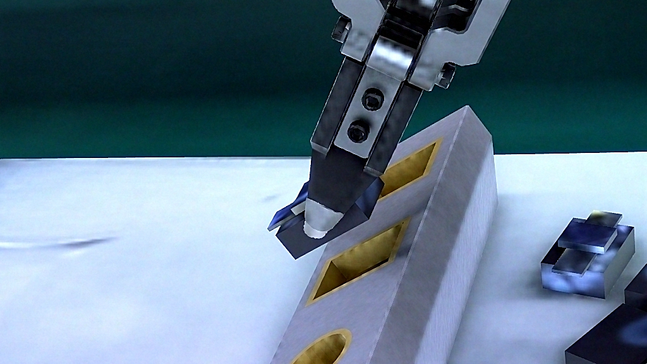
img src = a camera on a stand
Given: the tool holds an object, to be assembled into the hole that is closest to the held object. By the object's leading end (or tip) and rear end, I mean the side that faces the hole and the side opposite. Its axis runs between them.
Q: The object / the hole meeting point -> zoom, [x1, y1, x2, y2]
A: [250, 140, 460, 350]
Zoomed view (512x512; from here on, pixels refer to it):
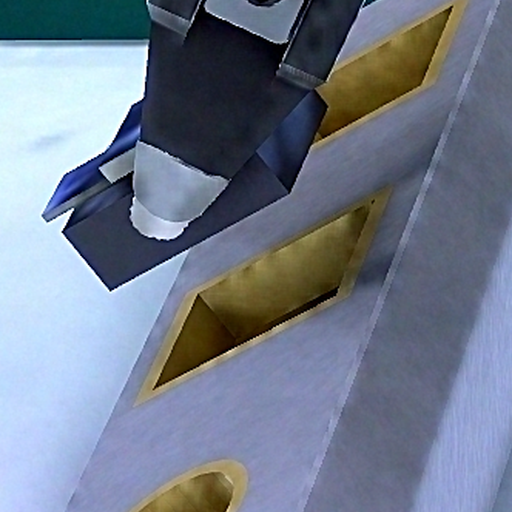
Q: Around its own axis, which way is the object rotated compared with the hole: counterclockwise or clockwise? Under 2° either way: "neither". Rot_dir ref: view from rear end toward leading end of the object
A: neither
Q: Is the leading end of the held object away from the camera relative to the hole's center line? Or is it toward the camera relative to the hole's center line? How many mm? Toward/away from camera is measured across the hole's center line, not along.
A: 4.3 mm toward
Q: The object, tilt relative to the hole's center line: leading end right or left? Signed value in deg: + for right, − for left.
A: -0.4
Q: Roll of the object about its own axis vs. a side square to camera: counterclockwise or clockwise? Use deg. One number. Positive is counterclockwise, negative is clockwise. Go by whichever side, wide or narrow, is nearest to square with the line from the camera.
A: -31.1
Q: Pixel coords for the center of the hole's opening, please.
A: (264, 294)
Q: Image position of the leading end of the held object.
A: (219, 198)
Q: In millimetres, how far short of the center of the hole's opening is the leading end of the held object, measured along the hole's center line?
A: 13.6 mm
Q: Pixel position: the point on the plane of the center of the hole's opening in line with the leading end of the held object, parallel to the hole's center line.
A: (292, 287)
